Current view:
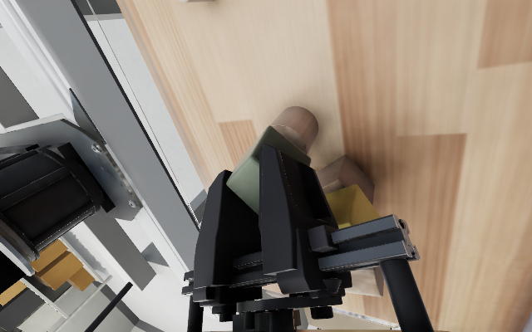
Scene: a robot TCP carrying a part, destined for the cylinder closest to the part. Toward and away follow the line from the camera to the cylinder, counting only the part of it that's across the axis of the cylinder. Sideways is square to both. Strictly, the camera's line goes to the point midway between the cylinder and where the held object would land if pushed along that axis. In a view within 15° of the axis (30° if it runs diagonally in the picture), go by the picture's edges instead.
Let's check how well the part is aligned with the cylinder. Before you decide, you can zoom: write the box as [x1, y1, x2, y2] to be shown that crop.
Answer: [240, 100, 340, 200]
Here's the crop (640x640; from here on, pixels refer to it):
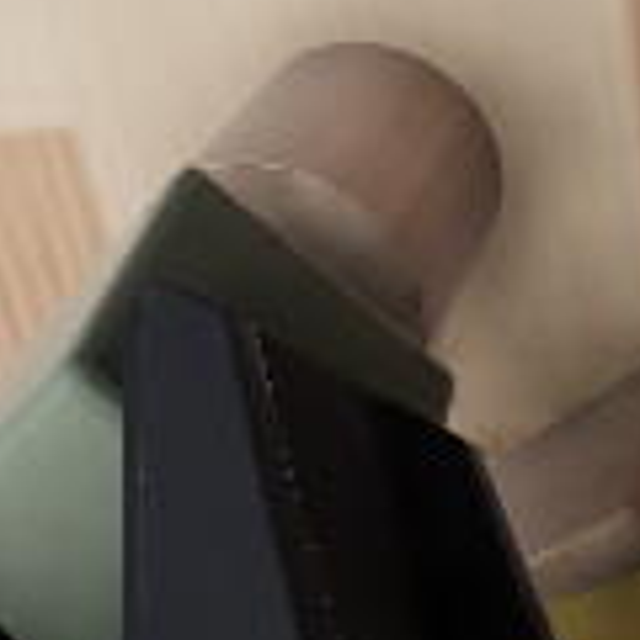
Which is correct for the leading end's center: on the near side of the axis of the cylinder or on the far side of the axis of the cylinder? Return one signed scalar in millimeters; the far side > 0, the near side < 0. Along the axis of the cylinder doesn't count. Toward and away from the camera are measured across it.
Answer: 0
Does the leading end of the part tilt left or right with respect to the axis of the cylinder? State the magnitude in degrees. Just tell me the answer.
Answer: Left, 8 deg
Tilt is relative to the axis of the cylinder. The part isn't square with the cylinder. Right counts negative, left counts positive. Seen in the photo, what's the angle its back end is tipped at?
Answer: -8°
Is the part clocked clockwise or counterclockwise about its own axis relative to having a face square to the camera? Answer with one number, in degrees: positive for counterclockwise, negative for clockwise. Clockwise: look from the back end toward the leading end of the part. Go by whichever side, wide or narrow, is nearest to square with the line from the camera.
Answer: -19
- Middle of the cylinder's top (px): (265,315)
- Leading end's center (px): (229,368)
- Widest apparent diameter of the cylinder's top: 328 px
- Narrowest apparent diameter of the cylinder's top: 265 px
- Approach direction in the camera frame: [0.40, -0.54, 0.74]
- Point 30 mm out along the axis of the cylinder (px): (119,517)
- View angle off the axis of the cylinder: 36 deg
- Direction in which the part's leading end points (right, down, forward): [0.27, -0.60, 0.76]
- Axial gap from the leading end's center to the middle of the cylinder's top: 9 mm
